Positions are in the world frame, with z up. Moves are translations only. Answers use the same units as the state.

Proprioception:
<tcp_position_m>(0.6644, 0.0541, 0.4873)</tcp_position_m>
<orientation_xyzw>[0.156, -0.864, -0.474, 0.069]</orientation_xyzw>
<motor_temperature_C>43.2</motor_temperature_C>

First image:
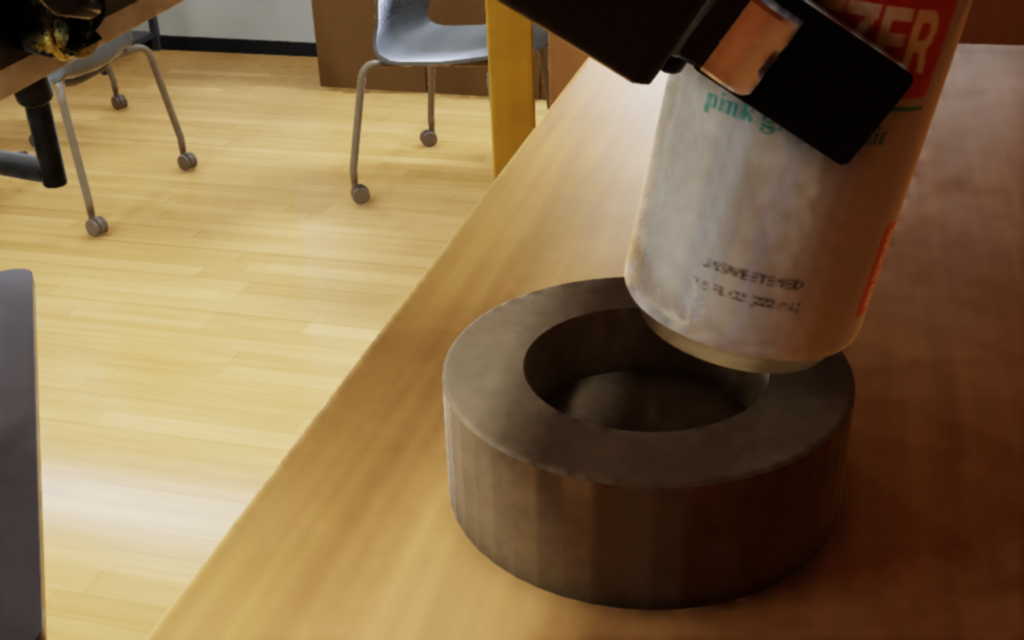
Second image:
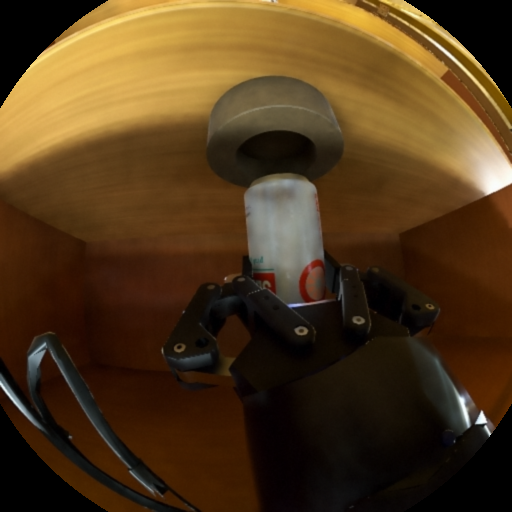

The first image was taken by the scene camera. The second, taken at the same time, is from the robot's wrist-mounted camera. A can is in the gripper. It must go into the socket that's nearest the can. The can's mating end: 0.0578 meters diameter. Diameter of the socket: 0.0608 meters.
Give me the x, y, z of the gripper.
(0.6644, 0.0541, 0.4873)
